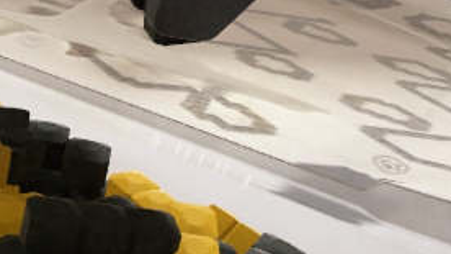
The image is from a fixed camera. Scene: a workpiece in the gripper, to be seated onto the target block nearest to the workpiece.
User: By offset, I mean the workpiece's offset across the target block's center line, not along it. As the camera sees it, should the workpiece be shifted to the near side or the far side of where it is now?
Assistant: the near side

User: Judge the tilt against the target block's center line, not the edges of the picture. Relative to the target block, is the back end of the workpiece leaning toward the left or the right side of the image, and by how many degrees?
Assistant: Toward the left side, 8 degrees

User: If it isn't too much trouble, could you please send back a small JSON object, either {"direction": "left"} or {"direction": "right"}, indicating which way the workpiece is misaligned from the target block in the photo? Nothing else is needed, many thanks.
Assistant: {"direction": "left"}

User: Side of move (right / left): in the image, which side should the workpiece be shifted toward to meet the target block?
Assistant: Right

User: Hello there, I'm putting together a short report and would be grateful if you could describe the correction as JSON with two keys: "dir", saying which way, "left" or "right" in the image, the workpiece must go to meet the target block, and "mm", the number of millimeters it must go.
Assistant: {"dir": "right", "mm": 3.4}

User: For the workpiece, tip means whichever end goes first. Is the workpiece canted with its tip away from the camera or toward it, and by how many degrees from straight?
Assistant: Tip away from the camera, 7°

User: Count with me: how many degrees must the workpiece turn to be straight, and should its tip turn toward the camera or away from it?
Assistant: 7 degrees, toward the camera.
